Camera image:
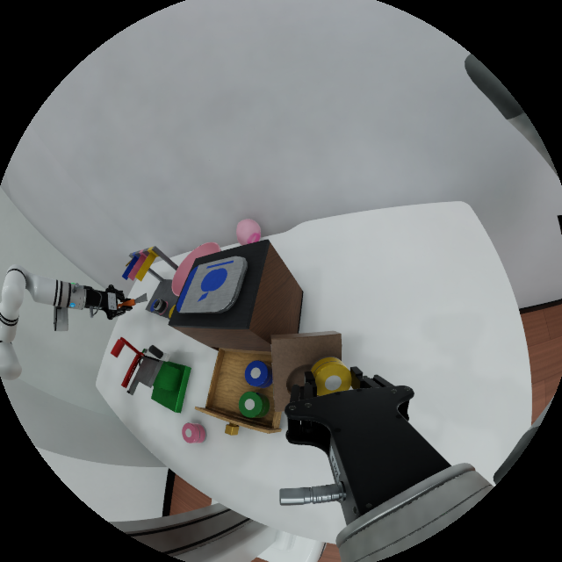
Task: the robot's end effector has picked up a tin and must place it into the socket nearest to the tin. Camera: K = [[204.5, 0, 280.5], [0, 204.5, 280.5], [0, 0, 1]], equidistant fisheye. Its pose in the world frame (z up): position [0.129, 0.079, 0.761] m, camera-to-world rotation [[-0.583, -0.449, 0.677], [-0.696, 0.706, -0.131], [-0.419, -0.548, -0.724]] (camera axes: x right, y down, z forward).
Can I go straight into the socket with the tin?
Not yet. Swing the tin's back end 5° to the right and 3° toward the top of the picture, pivoting on its leading end. Shift the tin 21.1 mm to the left and 12.4 mm toward the bottom of the picture. Then guide it straight in.
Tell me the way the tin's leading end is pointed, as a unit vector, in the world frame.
[0.65, -0.10, -0.75]
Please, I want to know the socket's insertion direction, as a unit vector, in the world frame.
[0.67, 0.00, -0.74]
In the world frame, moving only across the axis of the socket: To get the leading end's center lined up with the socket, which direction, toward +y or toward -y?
+y
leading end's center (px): [327, 372]
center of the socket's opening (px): [306, 383]
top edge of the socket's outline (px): [307, 364]
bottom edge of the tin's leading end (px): [326, 387]
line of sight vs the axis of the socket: 26°
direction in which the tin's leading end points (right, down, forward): [0.01, 0.05, 1.00]
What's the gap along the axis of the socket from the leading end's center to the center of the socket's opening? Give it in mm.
Hard to tell at this size: roughly 1 to 25 mm. A closer look would settle it.
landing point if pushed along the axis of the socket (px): [326, 371]
